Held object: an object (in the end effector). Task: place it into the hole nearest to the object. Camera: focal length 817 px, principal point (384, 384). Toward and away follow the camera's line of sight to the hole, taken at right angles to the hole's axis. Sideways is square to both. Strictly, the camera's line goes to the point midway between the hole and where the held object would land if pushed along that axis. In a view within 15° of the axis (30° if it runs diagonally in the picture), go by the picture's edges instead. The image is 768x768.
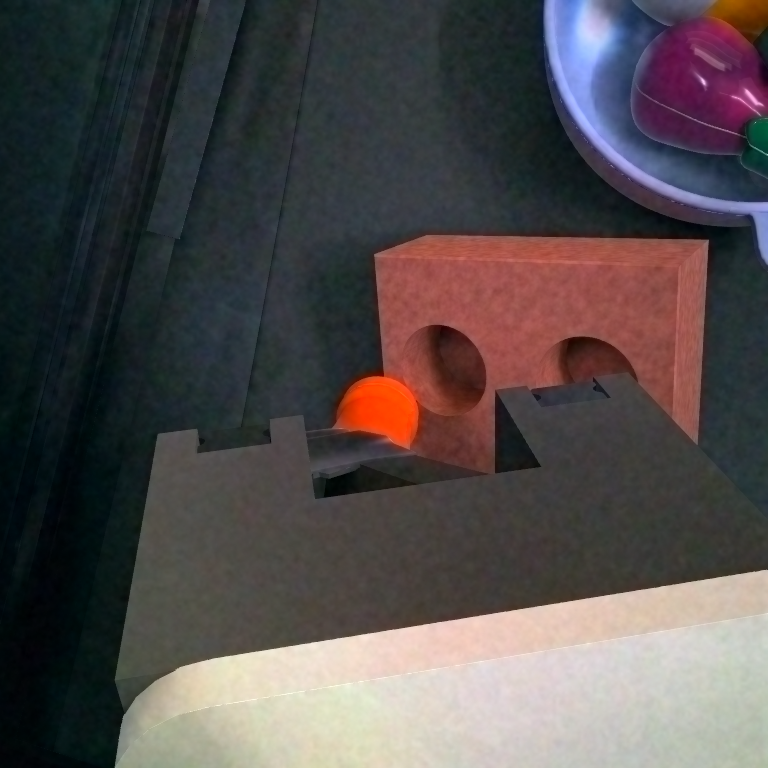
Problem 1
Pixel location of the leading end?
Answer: (380, 409)

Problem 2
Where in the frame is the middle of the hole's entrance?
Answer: (442, 371)

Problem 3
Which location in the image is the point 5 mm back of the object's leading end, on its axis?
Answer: (377, 419)

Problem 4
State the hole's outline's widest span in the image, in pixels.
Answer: 96

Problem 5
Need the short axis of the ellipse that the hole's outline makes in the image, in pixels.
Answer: 80

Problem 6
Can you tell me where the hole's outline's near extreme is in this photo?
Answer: (477, 348)

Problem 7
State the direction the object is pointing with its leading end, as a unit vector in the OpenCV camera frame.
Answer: [0.15, -0.46, 0.88]

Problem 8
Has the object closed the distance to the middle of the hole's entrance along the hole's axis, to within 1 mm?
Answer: No

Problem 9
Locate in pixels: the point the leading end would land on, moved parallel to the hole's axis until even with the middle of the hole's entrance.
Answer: (445, 366)

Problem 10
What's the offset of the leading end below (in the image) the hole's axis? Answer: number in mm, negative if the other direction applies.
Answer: -0.7

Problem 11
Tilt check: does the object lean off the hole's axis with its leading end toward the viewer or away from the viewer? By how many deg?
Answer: 14° away

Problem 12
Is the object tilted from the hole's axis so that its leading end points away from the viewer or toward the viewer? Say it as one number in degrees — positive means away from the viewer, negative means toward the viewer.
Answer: 14

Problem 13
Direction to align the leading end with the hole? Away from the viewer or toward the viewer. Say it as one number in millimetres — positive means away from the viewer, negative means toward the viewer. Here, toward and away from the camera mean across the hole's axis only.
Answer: 1.6

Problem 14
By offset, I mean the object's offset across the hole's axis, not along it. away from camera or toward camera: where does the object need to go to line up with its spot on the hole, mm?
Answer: away from camera, 1.6 mm
